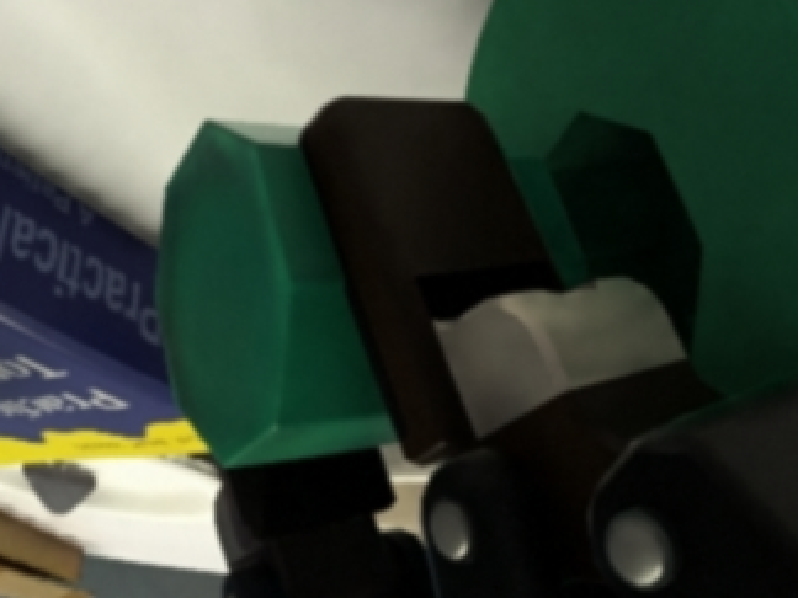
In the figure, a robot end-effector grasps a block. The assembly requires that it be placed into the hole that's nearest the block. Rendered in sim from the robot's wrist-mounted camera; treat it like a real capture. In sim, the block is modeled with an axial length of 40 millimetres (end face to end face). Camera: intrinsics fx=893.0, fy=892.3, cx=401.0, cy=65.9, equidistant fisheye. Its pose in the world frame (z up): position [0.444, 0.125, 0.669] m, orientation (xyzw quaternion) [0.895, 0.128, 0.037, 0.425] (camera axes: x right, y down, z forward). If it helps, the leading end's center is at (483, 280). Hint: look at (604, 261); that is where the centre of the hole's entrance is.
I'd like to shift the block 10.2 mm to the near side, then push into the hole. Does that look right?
No. Swing the block's tail end 4° toward the bottom of the picture and 15° to the far side, pivoting on its leading end. Then make that move, and guide it straight in.
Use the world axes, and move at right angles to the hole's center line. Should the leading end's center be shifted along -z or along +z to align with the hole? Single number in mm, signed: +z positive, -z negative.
3.6
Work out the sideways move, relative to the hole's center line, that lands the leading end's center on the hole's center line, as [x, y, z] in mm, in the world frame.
[1.1, 9.4, 3.6]
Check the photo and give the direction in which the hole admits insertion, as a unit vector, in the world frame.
[0.95, 0.00, -0.30]
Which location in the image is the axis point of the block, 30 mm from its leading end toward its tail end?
(282, 288)
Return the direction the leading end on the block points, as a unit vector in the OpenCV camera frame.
[0.83, 0.10, 0.55]
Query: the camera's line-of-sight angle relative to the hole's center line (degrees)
57°
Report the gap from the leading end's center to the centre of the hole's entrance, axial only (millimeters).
13.1 mm
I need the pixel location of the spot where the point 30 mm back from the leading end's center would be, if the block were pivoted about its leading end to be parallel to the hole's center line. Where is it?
(264, 309)
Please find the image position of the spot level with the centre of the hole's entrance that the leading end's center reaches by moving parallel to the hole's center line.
(566, 266)
